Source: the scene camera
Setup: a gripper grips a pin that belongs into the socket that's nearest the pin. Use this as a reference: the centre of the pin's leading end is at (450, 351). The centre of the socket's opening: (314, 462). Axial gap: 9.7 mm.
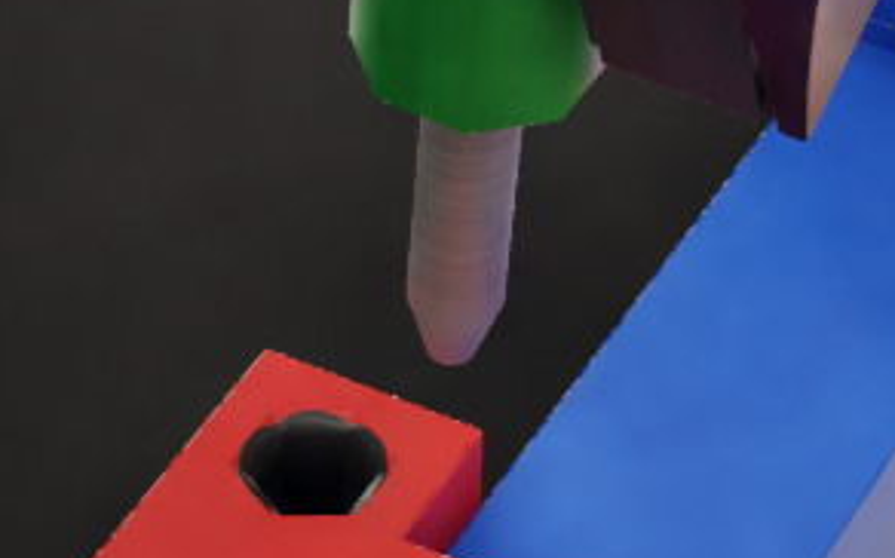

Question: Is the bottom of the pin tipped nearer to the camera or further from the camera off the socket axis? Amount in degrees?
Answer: further, 2 deg

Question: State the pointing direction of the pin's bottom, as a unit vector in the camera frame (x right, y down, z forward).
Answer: [-0.03, 0.76, 0.64]

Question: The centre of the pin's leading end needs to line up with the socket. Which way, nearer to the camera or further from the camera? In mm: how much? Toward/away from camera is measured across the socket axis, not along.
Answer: further, 0.1 mm

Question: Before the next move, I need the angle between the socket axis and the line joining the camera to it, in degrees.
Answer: 46 deg
